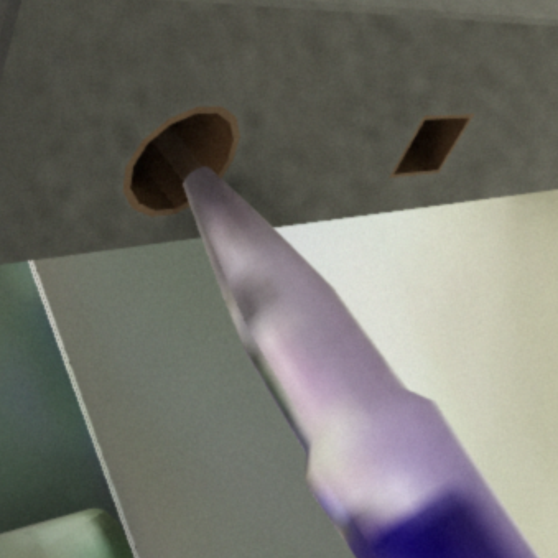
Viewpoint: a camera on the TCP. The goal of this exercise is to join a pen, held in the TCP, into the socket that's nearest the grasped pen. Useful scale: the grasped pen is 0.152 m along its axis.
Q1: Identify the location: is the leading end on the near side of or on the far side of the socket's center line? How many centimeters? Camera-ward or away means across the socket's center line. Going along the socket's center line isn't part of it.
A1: 0.02 cm to the near side
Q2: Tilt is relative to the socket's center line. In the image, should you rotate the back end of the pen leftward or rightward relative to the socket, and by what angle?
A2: Rightward, 5°
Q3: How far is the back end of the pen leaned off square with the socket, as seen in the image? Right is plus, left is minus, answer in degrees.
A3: -5°
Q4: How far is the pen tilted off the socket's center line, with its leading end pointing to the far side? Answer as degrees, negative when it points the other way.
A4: -5
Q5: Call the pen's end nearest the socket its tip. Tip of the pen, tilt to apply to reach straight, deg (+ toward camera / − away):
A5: -5°
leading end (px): x=197, y=178
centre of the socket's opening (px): x=185, y=163
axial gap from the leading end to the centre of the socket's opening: 0.18 cm
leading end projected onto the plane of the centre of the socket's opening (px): x=184, y=162
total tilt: 7°
